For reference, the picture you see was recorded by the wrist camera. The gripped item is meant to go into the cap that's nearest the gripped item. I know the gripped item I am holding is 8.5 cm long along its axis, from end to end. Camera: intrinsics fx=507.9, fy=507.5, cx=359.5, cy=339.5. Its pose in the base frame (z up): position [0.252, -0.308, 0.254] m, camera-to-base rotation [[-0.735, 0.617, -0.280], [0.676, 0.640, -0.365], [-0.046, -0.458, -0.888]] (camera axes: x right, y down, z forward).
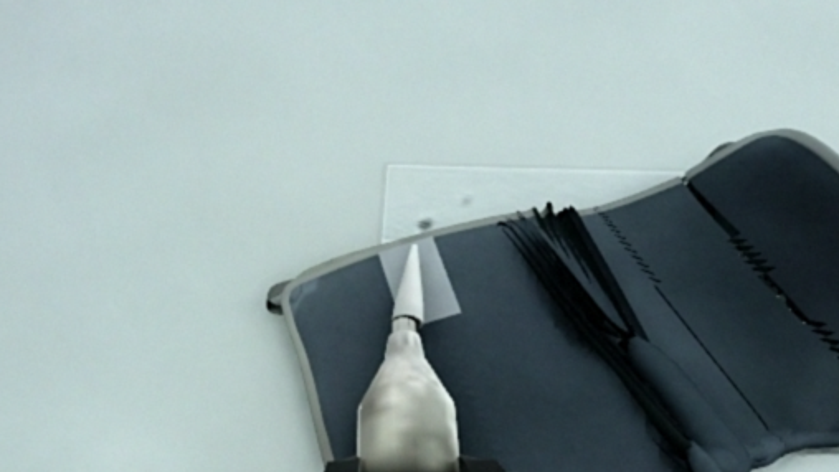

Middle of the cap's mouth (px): (407, 323)
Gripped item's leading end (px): (403, 323)
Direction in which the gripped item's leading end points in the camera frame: [0.02, -0.85, 0.53]
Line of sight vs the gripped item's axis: 56 deg
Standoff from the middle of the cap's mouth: 1.5 mm
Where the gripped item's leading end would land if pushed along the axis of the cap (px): (403, 321)
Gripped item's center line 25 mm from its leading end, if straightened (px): (399, 368)

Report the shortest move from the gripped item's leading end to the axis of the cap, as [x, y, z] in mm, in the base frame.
[-1.1, 1.4, -1.4]

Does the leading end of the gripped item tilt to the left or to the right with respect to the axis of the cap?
Left

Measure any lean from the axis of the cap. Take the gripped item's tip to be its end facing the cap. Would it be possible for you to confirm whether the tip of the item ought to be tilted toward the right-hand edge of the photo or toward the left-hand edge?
It ought to be tilted toward the right-hand edge.

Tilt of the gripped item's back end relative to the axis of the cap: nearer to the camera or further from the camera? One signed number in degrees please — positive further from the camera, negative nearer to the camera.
-2

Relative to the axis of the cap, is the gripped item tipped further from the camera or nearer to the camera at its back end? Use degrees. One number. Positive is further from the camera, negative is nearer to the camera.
-2

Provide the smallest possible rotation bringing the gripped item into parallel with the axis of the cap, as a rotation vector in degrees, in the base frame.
[-1, 1, -6]

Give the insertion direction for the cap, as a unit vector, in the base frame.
[-0.76, -0.65, -0.06]
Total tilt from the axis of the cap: 6 deg
